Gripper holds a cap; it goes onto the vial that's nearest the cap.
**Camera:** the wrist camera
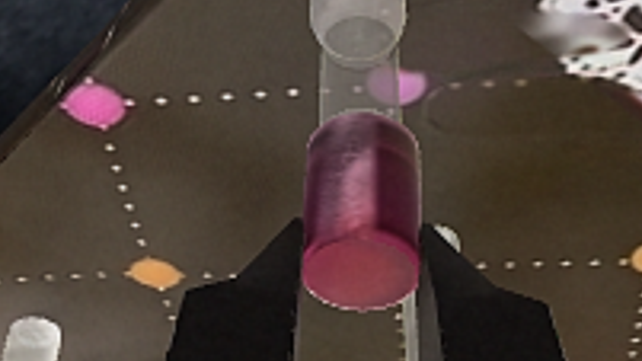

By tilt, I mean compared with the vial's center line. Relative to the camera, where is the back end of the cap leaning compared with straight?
Toward the camera

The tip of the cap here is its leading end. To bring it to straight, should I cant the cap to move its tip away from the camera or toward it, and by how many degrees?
Tip toward the camera, 3.2°
